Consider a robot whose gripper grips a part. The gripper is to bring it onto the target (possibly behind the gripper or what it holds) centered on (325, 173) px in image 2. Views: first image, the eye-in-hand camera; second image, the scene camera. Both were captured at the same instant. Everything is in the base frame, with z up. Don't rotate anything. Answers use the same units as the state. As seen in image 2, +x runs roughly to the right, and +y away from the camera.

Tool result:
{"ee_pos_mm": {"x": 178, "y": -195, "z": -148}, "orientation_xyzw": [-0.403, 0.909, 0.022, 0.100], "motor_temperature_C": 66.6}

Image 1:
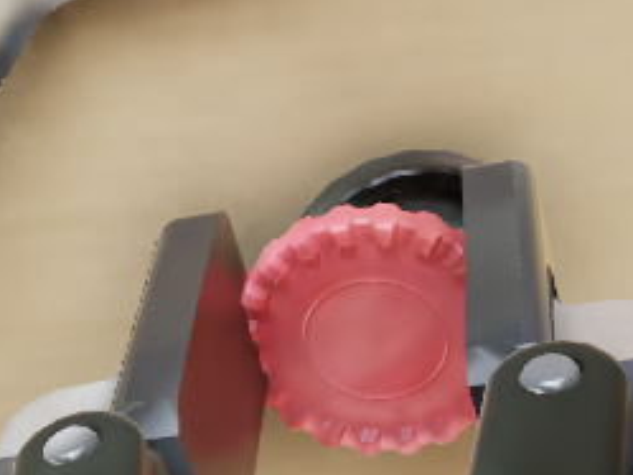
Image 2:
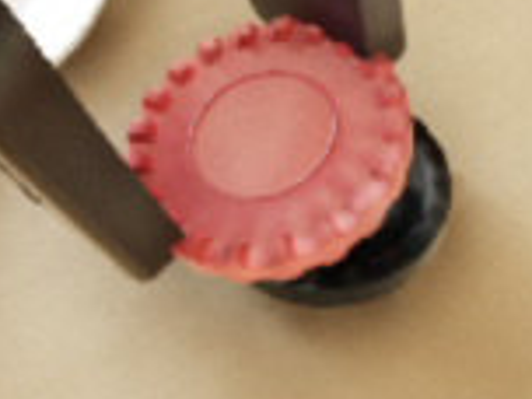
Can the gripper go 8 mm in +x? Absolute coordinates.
{"x": 186, "y": -195, "z": -148}

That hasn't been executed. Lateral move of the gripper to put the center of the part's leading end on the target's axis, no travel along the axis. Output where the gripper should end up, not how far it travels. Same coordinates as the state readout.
{"x": 184, "y": -192, "z": -148}
